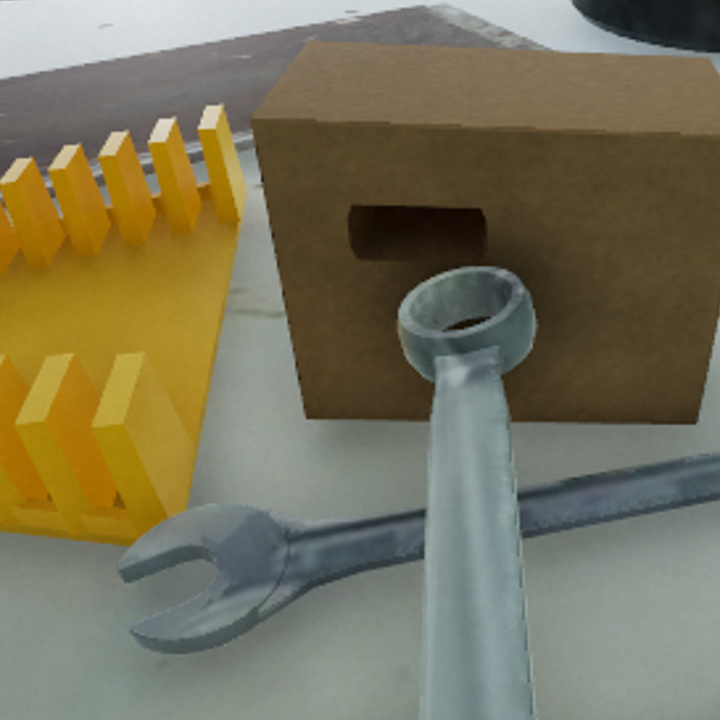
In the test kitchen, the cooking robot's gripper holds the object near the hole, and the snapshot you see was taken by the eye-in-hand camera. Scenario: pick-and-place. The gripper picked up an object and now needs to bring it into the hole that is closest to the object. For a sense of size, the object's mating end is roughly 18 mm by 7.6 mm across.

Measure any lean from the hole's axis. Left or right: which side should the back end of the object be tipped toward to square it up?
Left
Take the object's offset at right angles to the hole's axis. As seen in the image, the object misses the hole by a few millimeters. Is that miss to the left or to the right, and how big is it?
To the right, 7.9 mm
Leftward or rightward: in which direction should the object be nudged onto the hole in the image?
Leftward
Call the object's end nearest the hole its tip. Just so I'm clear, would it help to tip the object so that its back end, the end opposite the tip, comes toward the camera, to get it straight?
No
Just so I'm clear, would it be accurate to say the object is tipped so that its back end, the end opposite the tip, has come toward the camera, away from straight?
Yes
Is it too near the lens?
No
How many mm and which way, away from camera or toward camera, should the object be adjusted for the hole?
5.5 mm toward the camera.
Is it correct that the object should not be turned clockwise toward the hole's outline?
No
